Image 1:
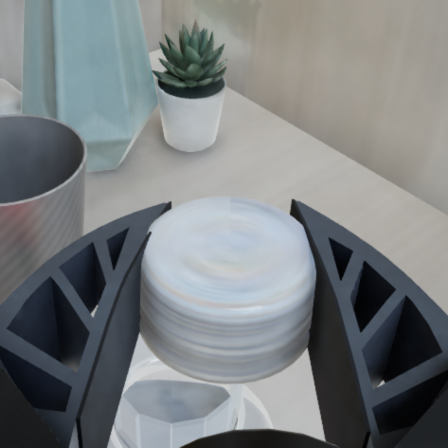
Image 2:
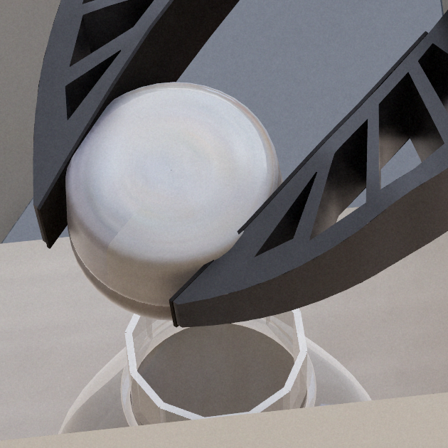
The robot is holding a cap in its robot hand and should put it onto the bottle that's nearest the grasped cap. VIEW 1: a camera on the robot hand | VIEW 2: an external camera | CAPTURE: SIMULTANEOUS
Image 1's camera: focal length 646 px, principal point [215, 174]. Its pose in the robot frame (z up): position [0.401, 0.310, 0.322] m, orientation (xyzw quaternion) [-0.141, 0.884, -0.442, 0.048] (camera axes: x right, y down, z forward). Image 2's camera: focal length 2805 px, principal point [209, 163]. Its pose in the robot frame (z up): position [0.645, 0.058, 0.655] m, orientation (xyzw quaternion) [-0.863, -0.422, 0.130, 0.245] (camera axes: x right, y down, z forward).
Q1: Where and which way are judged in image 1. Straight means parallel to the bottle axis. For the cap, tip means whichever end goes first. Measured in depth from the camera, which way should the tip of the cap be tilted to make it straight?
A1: Away from the camera

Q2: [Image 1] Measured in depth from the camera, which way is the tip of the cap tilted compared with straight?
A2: Toward the camera

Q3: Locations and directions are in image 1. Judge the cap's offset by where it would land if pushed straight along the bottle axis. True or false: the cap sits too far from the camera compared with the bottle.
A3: False

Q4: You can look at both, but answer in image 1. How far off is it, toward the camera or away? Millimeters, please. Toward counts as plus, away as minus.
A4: +4.6 mm

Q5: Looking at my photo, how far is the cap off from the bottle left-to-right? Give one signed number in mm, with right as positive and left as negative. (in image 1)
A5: +11.5 mm

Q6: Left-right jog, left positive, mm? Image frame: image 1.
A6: 11.5 mm
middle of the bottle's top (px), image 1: [176, 367]
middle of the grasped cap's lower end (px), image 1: [225, 313]
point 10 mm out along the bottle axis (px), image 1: [176, 342]
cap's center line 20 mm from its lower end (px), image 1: [229, 247]
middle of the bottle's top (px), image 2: [216, 341]
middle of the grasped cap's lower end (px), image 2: [178, 223]
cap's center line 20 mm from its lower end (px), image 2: [171, 172]
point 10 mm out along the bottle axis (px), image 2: [215, 316]
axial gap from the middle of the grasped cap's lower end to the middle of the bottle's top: 27.0 mm
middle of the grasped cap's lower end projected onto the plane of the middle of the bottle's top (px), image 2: [182, 294]
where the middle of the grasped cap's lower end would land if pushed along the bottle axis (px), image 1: [220, 383]
